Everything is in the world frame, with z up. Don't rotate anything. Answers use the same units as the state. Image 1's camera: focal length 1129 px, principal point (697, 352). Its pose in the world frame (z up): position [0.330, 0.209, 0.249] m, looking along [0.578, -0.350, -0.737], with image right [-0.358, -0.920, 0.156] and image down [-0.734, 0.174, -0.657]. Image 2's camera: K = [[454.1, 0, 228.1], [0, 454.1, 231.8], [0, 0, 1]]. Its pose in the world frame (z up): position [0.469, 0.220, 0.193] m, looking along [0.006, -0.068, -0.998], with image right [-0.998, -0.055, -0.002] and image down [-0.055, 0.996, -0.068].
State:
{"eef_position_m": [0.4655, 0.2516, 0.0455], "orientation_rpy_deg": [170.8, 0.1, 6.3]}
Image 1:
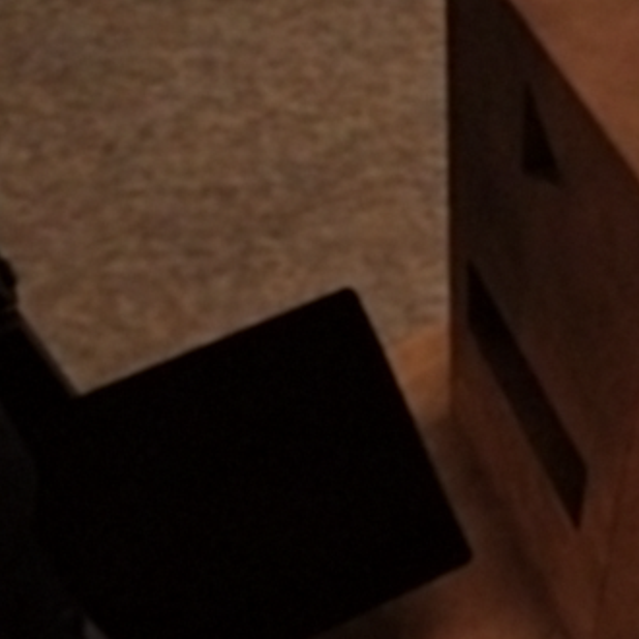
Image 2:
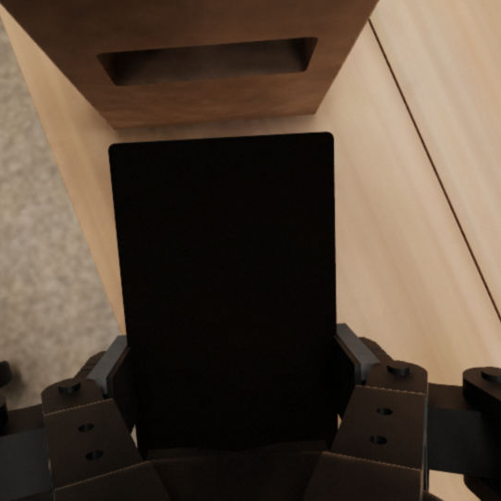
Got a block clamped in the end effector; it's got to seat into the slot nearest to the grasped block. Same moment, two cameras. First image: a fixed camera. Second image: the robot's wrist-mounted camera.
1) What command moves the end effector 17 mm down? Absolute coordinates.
[0.4655, 0.2516, 0.0285]

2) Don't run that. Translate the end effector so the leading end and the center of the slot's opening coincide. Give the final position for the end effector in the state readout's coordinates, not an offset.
[0.4706, 0.2273, 0.0408]
